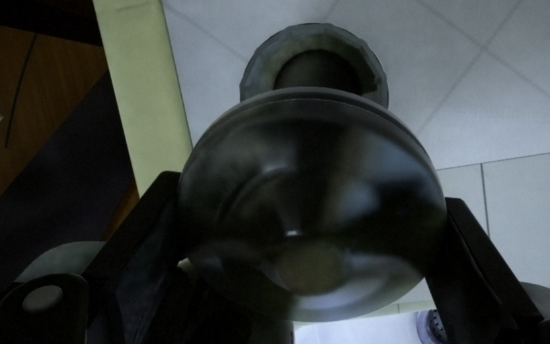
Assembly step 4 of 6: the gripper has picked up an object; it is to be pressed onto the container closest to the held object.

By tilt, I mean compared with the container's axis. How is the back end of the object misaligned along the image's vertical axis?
Tilted down
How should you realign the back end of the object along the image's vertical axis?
Tilt it up
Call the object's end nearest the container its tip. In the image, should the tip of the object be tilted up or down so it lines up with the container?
down
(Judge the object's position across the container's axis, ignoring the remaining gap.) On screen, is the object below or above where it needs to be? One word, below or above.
below
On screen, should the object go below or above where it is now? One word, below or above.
above
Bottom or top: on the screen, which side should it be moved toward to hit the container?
top
